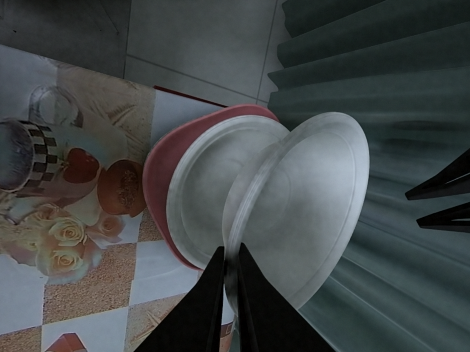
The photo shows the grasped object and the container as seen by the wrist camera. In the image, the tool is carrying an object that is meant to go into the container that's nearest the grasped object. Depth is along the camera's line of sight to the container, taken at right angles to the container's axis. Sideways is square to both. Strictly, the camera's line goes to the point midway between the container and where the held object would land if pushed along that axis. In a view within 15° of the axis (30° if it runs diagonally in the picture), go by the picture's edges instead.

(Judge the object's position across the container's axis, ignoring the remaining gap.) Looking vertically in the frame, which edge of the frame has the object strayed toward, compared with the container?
The top edge

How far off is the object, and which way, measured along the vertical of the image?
5.6 mm toward the top

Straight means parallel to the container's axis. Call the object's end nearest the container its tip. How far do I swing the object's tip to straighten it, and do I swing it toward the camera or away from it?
9°, away from the camera

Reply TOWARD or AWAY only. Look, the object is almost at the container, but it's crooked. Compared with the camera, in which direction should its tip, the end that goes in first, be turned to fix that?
AWAY
